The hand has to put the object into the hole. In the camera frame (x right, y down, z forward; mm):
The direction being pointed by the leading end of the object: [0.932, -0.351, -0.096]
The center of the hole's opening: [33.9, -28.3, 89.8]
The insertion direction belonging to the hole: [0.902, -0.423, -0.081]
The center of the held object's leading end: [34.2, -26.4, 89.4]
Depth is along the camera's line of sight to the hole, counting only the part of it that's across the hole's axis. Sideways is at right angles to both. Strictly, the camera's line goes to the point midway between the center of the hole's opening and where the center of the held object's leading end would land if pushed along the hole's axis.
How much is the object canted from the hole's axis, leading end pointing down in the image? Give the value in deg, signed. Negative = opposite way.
4
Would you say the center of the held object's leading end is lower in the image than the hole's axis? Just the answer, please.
yes
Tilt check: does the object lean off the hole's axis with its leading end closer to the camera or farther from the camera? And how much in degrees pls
closer, 1°
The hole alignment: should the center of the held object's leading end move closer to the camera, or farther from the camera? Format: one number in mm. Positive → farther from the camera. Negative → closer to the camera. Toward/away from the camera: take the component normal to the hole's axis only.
0.6
